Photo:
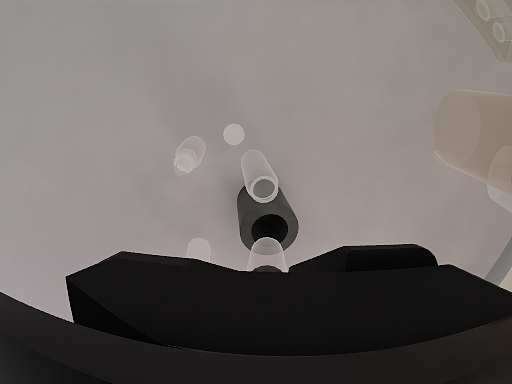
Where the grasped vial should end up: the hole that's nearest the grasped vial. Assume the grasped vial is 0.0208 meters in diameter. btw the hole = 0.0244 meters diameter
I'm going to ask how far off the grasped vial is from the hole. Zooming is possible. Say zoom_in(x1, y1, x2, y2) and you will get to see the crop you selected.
zoom_in(190, 180, 340, 330)
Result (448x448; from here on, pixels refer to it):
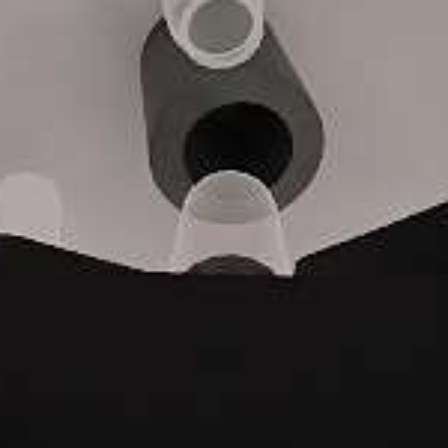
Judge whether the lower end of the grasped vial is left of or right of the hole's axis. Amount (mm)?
Left, 6 mm
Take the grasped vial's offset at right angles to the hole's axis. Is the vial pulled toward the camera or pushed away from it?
pushed
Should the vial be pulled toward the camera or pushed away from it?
pulled
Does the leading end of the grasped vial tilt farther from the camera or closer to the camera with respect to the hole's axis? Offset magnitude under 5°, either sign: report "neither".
Farther
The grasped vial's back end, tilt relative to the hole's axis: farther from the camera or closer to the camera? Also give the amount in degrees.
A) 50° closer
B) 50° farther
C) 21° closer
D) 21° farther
C
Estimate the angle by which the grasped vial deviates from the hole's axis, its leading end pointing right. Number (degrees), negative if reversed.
3
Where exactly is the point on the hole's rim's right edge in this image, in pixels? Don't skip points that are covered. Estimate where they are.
x=292, y=136
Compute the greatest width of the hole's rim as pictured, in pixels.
112 px
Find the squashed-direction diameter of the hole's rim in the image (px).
95 px
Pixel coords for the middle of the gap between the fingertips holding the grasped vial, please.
x=228, y=311
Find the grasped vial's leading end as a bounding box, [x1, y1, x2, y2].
[182, 170, 276, 259]
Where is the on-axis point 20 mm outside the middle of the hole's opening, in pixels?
x=253, y=202
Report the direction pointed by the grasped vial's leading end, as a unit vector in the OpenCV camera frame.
[0.04, -0.03, 1.00]
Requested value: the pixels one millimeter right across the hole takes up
4.6
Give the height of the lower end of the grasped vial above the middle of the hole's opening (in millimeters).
4 mm
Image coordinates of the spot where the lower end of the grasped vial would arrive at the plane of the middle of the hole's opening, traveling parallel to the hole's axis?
x=227, y=207
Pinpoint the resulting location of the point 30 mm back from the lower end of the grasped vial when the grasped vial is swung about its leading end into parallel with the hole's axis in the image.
x=252, y=302
